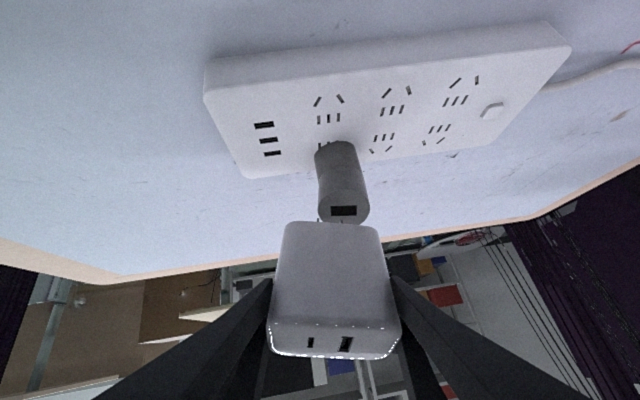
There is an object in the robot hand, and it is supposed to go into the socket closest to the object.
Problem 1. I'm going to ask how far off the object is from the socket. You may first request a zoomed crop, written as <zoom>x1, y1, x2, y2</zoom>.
<zoom>270, 180, 410, 320</zoom>
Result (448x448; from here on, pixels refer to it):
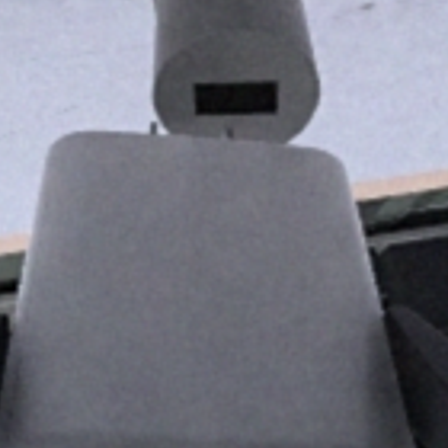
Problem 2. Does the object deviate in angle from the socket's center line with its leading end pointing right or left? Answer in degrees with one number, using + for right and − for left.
-1
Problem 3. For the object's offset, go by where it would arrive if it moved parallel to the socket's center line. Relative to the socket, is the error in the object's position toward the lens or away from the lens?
Toward the lens
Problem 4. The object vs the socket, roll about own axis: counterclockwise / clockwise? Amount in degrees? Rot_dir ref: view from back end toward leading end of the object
Clockwise, 9°
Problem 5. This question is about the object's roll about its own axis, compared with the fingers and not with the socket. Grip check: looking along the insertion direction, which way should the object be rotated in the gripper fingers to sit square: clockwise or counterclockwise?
Counterclockwise
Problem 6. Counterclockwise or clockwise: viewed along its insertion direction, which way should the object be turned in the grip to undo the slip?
It should be turned counterclockwise in the grip.
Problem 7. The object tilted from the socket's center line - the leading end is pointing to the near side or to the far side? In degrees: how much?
0°
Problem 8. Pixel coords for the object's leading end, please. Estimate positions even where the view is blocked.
(189, 130)
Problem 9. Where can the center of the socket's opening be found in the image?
(235, 98)
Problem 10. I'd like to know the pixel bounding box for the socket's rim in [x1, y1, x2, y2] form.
[192, 80, 279, 116]
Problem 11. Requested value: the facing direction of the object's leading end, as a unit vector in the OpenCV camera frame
[0.01, -0.61, 0.79]
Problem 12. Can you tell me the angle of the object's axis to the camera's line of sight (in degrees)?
42°
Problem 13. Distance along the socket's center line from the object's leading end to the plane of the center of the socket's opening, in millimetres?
14.7 mm
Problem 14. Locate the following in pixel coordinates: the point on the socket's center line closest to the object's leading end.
(240, 151)
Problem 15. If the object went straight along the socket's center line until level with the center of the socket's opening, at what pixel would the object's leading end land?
(189, 78)
